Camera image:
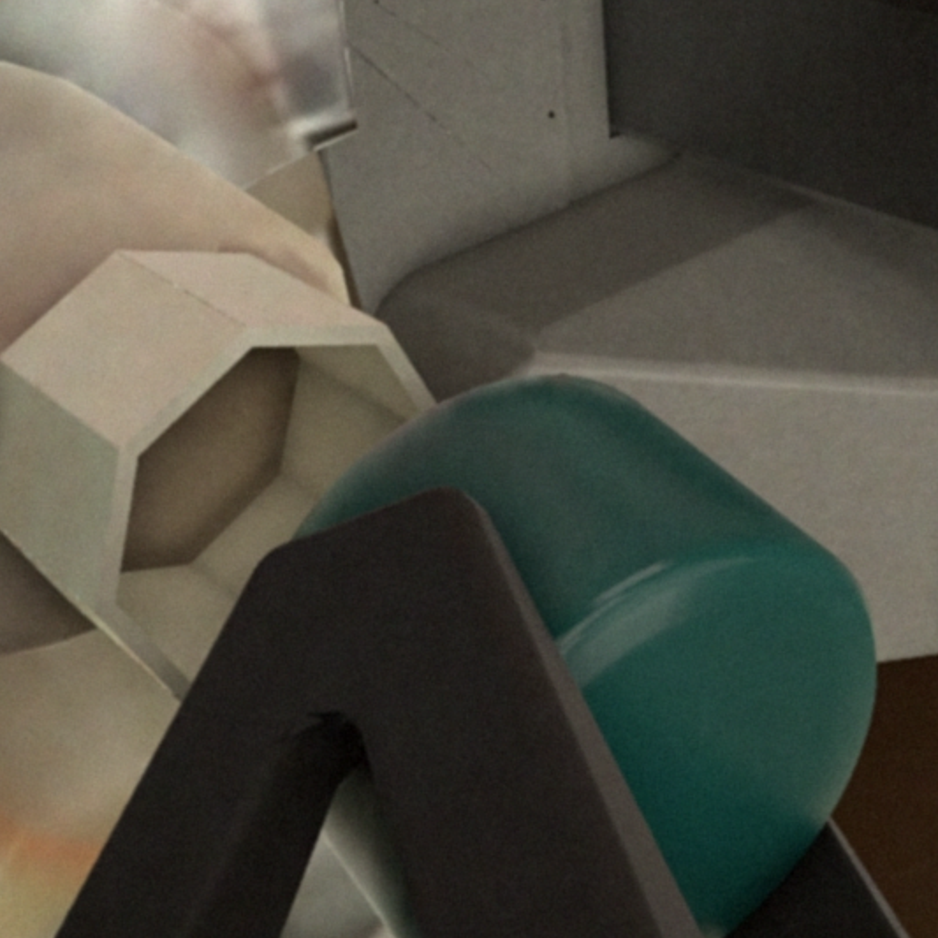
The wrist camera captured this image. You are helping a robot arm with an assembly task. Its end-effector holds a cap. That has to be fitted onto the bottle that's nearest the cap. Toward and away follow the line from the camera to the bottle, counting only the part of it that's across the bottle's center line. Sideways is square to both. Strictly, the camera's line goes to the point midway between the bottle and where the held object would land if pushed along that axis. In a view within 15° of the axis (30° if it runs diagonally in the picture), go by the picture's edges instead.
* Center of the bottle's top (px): (285, 514)
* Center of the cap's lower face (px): (480, 602)
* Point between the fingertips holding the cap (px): (540, 644)
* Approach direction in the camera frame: [-0.65, -0.32, 0.69]
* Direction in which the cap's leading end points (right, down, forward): [-0.54, -0.44, 0.72]
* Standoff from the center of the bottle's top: 12.1 mm
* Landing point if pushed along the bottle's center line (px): (378, 535)
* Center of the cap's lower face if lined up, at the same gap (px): (386, 584)

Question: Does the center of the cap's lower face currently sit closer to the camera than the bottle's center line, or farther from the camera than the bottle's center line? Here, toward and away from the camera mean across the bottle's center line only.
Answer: Farther

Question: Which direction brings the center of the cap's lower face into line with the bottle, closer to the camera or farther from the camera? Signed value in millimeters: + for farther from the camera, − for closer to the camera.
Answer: -8.9

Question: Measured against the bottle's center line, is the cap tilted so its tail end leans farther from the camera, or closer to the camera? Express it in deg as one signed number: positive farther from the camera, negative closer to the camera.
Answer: -1

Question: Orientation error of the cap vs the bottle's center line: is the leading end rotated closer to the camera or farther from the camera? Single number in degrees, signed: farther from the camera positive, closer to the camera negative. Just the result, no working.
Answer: +1
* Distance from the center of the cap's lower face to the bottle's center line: 9.2 mm
